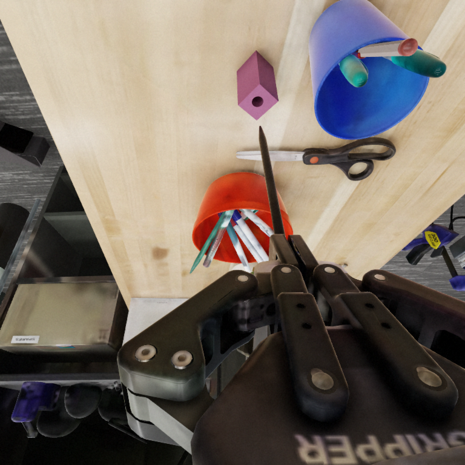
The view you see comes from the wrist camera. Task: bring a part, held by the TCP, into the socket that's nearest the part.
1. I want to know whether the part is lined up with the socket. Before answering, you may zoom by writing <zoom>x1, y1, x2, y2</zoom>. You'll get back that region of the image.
<zoom>200, 80, 300, 180</zoom>
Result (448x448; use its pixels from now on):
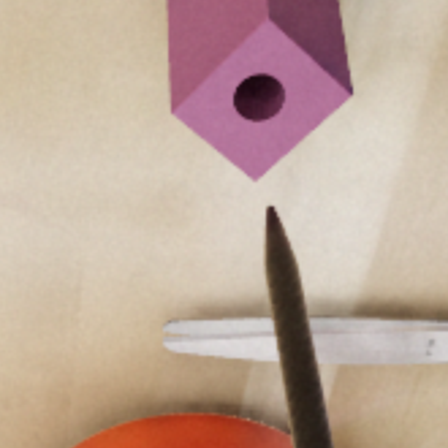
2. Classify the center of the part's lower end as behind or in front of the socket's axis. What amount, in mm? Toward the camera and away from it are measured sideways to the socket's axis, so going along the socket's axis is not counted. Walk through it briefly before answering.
Leading end at (270, 208), socket at (259, 98)
Gap along the axis ≈ 31.0 mm
Pushed straight in, it lands at (261, 111)
Its miss has a component of 13.2 px away from the viewer
Scale that way ≈ 4.47 px/mm
Offset = 13.2 / 4.47 = 3.0 mm
So: 3.0 mm behind
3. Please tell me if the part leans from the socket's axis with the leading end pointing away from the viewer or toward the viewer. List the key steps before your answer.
If it were straight, the part would be seen about 37° from end-on
It's seen about 30° from end-on
Its rear end leans 37 - 30 = 7° toward the viewer, so its leading end points away from the viewer
So: Away
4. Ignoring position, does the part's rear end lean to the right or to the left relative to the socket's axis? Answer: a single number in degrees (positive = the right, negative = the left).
2
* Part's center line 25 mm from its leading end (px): (283, 282)
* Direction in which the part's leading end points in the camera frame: [-0.03, -0.75, 0.66]
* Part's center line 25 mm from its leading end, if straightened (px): (279, 297)
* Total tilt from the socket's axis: 8°
